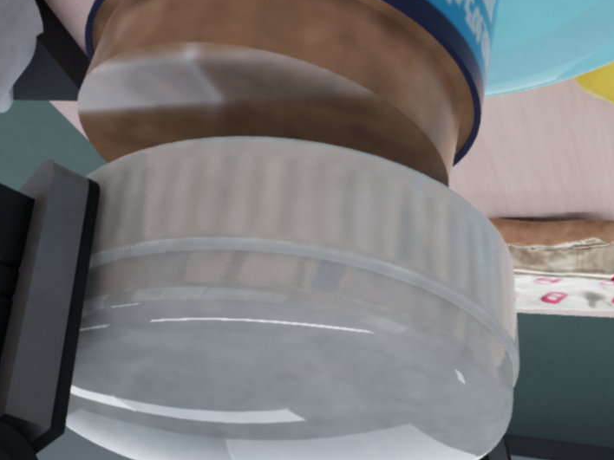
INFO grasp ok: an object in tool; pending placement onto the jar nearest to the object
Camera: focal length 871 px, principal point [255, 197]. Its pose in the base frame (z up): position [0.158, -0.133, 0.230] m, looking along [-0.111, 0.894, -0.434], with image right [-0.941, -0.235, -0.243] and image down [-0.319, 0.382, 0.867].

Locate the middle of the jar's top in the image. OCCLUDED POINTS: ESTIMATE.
[258, 162]

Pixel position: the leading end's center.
[278, 274]

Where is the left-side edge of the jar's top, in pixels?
[76, 113]

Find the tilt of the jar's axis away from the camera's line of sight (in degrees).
62.0°

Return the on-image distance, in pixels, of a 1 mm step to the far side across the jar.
2.9

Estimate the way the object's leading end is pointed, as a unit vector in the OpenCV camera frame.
[0.11, -0.82, 0.56]

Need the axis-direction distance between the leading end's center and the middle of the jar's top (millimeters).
19 mm

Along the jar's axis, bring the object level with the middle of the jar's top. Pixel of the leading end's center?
[304, 172]

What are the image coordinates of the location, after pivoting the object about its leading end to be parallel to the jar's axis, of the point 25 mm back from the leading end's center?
[237, 433]

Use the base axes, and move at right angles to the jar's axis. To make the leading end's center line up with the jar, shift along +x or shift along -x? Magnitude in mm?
+x, 8 mm

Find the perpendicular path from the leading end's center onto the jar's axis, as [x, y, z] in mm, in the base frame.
[7.6, 1.8, 0.0]

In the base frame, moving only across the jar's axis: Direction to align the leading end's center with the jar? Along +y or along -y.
+y

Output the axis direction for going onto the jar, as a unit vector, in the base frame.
[0.00, 0.00, -1.00]

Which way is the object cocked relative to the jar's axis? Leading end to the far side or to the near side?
Far side

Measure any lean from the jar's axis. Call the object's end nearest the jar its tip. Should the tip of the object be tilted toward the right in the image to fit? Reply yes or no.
yes

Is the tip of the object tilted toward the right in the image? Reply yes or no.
no
